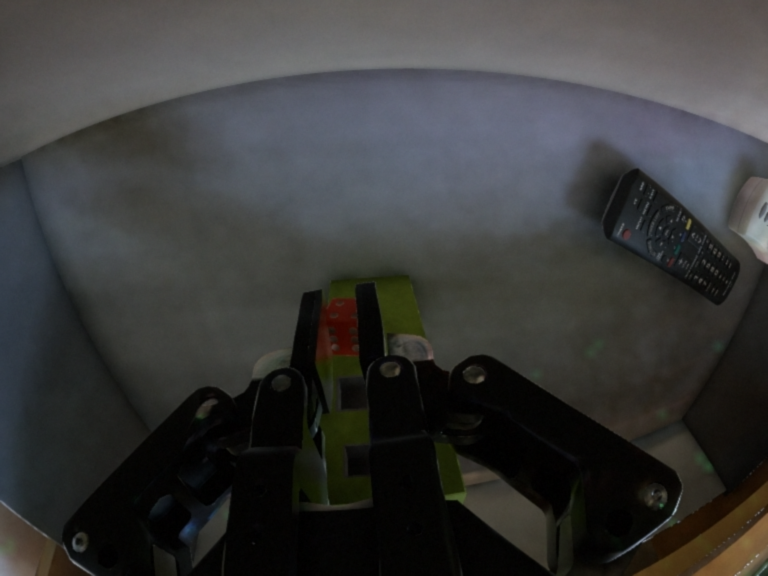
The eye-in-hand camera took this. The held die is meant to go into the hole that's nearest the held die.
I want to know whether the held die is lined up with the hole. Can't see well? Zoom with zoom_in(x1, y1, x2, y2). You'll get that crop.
zoom_in(270, 270, 440, 440)
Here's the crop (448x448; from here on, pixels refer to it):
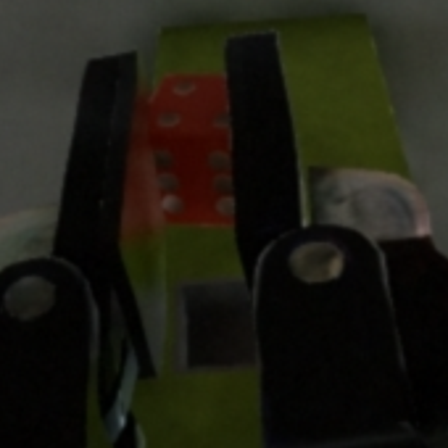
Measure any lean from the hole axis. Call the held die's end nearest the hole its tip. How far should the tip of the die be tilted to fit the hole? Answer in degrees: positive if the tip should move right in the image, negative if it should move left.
-4°
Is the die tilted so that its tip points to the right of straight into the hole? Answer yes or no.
yes
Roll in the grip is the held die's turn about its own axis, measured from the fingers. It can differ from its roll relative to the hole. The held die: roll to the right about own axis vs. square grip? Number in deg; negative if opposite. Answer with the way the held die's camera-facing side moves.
-15
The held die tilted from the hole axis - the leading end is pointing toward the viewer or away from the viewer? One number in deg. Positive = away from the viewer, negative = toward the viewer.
-2
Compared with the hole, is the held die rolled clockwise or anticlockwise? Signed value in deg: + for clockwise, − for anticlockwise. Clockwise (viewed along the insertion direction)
14
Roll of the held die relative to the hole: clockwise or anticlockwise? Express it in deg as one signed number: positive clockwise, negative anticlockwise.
14
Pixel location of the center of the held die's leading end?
(218, 192)
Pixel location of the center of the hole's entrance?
(236, 321)
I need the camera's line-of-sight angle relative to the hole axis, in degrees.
42°
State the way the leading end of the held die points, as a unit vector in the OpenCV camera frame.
[0.10, 0.86, 0.50]
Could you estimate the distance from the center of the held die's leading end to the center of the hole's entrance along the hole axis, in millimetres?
26.8 mm
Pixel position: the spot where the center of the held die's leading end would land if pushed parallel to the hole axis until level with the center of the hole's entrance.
(234, 323)
